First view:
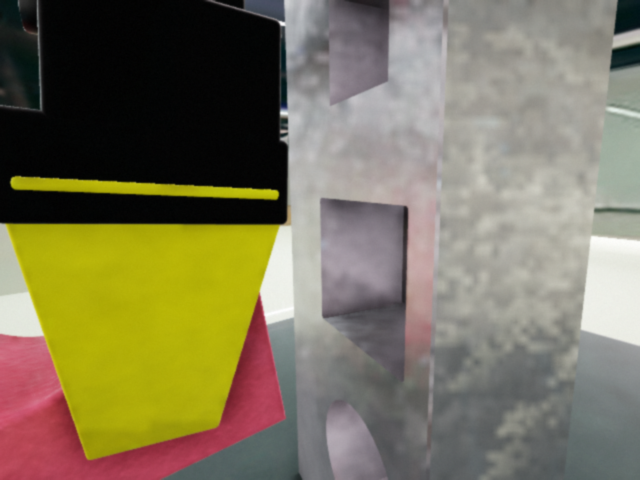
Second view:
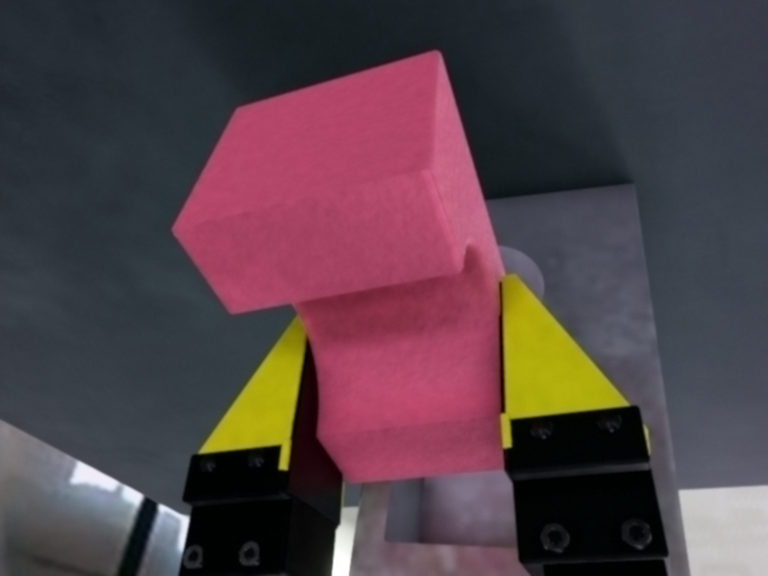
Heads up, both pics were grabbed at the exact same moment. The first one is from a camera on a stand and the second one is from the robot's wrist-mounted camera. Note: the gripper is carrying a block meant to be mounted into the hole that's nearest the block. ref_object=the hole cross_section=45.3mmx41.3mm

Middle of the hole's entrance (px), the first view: (354, 275)
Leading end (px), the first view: (239, 303)
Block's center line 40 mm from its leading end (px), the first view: (34, 366)
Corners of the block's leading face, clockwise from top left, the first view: (205, 223), (248, 227), (287, 420), (233, 348)
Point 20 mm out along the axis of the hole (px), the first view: (287, 284)
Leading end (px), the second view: (439, 404)
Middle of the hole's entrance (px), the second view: (471, 469)
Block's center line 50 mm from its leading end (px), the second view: (368, 252)
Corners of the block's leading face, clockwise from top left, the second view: (367, 356), (523, 332), (532, 467), (347, 483)
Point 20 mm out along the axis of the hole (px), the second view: (456, 437)
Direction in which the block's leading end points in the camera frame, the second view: [0.33, 0.70, 0.63]
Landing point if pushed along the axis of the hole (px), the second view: (465, 461)
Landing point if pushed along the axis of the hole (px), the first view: (357, 284)

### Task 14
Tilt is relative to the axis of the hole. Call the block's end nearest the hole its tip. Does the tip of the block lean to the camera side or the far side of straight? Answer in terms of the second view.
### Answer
It leans to the camera side, by 8°.

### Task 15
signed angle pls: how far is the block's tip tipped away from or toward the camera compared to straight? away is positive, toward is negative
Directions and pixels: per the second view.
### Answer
-8°

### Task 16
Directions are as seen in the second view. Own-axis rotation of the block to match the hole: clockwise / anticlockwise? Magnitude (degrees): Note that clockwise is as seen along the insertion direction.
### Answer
Clockwise, 5°

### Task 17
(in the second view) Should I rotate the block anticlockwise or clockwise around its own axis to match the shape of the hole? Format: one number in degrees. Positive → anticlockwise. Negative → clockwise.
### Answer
-5

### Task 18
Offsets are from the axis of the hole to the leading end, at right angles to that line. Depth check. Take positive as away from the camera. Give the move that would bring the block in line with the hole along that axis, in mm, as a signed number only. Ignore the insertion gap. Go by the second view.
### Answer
-2.8

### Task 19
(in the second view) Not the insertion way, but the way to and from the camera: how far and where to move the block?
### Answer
2.8 mm closer to the camera
